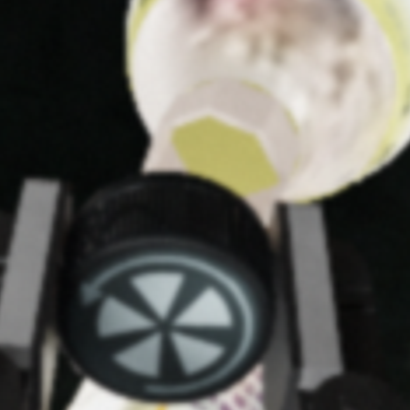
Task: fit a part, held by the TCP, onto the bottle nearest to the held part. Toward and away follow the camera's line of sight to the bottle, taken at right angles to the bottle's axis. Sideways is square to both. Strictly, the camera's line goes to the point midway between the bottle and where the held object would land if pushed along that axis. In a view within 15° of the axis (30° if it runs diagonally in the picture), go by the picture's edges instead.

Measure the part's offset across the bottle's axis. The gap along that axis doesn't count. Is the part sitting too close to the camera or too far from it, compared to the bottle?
Too close
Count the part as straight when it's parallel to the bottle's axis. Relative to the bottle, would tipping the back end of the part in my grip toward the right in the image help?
No
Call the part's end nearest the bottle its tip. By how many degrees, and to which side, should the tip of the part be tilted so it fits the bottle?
15° to the right
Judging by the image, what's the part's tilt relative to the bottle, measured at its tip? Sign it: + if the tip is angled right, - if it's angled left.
-15°
